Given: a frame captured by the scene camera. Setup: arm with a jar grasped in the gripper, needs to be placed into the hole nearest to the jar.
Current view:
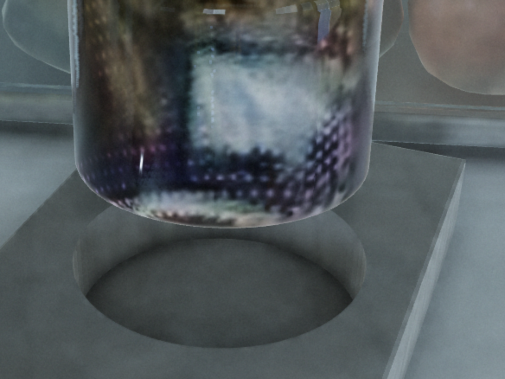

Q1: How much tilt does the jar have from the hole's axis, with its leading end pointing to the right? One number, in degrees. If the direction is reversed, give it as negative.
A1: 0
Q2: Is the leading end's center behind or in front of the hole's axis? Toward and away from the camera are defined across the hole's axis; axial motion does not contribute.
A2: Behind
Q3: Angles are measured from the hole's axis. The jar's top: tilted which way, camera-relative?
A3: Away from the camera.
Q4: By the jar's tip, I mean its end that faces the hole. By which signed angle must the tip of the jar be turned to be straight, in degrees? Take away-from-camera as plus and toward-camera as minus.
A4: +8°
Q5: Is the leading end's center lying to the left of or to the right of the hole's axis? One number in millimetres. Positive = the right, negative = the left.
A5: 0
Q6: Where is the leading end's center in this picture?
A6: (222, 171)
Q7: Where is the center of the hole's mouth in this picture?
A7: (220, 254)
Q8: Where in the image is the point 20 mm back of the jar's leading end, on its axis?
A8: (224, 92)
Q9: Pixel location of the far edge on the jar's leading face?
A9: (223, 123)
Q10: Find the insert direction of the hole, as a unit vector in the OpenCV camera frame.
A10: [-0.04, 0.82, 0.56]
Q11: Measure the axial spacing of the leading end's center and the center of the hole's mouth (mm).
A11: 21
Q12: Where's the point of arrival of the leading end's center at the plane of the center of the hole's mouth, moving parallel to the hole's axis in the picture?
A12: (221, 244)
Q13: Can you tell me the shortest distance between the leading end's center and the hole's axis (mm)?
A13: 5
